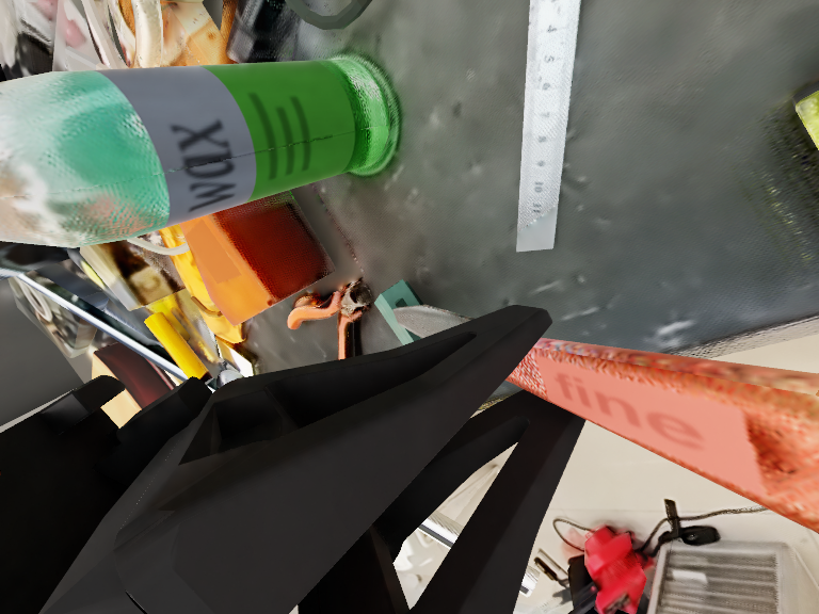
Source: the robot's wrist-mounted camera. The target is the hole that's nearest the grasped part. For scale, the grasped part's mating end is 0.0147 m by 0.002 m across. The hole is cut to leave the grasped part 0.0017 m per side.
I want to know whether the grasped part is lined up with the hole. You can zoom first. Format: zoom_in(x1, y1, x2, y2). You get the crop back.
zoom_in(330, 250, 440, 360)
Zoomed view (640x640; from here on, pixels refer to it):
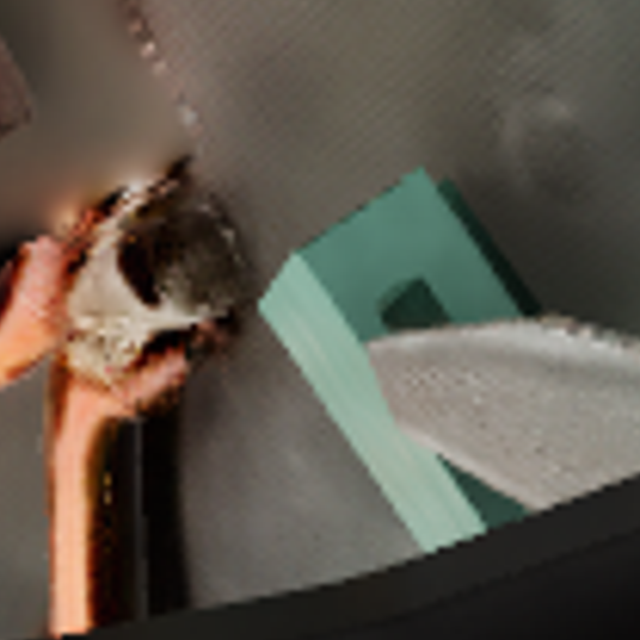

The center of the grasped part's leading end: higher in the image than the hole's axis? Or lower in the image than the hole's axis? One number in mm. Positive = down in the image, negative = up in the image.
2.0

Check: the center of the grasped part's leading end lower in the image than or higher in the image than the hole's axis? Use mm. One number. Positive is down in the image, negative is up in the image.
2.0

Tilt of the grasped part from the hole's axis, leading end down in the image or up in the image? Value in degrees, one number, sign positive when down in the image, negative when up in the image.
-10.0

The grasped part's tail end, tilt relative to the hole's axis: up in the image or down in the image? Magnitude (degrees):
Down, 10.0 deg

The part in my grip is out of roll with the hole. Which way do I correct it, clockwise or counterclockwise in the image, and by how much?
Counterclockwise, by 10.3°.
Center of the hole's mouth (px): (448, 367)
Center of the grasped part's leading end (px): (387, 383)
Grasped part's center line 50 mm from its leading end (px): (588, 441)
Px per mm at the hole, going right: 10.7
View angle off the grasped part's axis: 17.1 deg
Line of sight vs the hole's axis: 11.4 deg

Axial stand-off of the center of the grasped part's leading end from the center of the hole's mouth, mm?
Unclear when looking along the axis: probably 1 to 24 mm. A side view would help.
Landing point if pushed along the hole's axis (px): (380, 388)
